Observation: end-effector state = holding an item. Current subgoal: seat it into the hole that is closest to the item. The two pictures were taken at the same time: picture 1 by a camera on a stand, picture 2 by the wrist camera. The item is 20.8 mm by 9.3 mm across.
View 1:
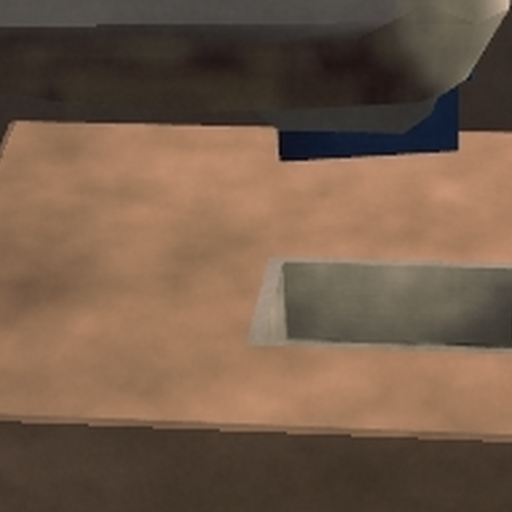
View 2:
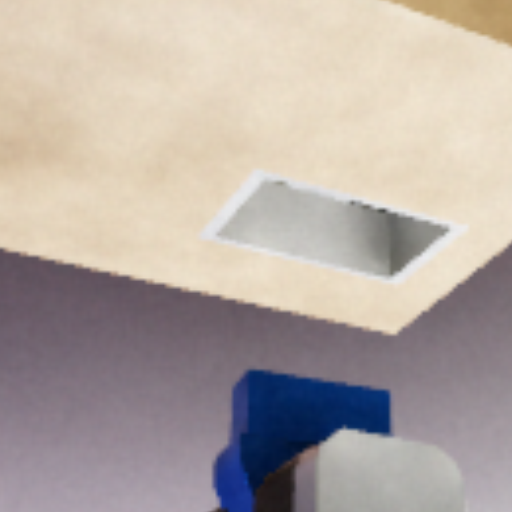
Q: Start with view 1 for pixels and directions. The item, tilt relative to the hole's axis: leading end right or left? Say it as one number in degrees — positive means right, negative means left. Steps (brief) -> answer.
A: Leading end at (368, 140)
10 mm back along its center line: (364, 51)
If it were straight, that would be at (367, 51)
The difference has a component of 2.4 px left
At about 10.32 px/mm, that's 2.4 / 10.32 = 0.2 mm
Its back end leans asin(0.2 / 10) = 1° that way, so its leading end points right
=> 1

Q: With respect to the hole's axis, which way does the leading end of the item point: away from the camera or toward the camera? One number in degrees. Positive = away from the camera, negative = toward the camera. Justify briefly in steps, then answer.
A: If it were straight, the item would be seen about 59° from end-on
It's seen about 59° from end-on
Its back end leans 59 - 59 = 0°
=> 0

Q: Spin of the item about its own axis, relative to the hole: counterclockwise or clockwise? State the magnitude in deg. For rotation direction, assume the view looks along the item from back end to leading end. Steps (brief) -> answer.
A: Across its leading end, its midline runs from (278, 145) to (457, 135)
Matched to the hole, that would run from (279, 140) to (458, 140)
So it's rolled about 7° counterclockwise
=> counterclockwise, 7 degrees

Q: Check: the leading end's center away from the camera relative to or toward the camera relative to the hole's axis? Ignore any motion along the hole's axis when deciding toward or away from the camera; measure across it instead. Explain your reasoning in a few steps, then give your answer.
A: View 1: leading end at (368, 140), hole at (393, 303)
View 2: leading end at (311, 389), hole at (332, 232)
Let g be the gap along the axis, d the offset away from view 1's camera, and s the offset to the right in view 1
s ≈ -2.5 mm
In view 1 it looks 16.3 mm out along the axis: 0.82 g + 0.58 d = 16.3
In view 2 it looks 18.3 mm out along the axis: 0.86 g - 0.47 d + 0.22 s = 18.3
Solving: g = 21.0 mm, d = -1.6 mm
=> toward

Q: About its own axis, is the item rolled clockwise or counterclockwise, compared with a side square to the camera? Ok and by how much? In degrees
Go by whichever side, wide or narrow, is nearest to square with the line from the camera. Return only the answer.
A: counterclockwise, 2 degrees

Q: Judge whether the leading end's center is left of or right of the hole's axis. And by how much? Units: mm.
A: left, 2.5 mm

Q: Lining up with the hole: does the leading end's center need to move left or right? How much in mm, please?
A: right, 2.5 mm
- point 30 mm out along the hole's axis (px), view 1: (393, 53)
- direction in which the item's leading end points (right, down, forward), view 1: [0.07, 0.82, 0.57]
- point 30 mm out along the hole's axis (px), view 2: (338, 458)
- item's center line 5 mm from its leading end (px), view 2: (311, 428)
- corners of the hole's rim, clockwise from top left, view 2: (261, 175), (453, 227), (392, 279), (213, 236)
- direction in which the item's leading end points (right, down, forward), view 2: [0.01, -0.94, 0.34]
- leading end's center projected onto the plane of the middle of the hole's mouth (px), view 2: (308, 234)
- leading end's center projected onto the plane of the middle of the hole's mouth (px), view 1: (369, 312)

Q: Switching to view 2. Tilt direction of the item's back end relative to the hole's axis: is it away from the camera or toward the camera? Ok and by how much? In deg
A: 0 degrees
